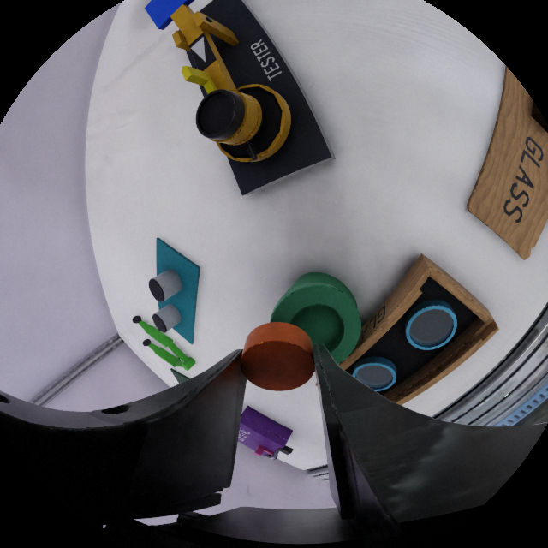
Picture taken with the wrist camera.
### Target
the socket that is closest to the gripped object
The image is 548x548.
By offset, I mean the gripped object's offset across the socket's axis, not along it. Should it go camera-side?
No.

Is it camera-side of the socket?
Yes.

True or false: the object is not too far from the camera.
True

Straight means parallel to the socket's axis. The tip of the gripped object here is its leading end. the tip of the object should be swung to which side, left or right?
left

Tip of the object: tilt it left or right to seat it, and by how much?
Left by 4.5°

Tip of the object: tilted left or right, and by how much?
Right by 4.5°

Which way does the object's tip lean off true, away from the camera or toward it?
Toward

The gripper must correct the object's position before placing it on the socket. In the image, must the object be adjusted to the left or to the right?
To the right
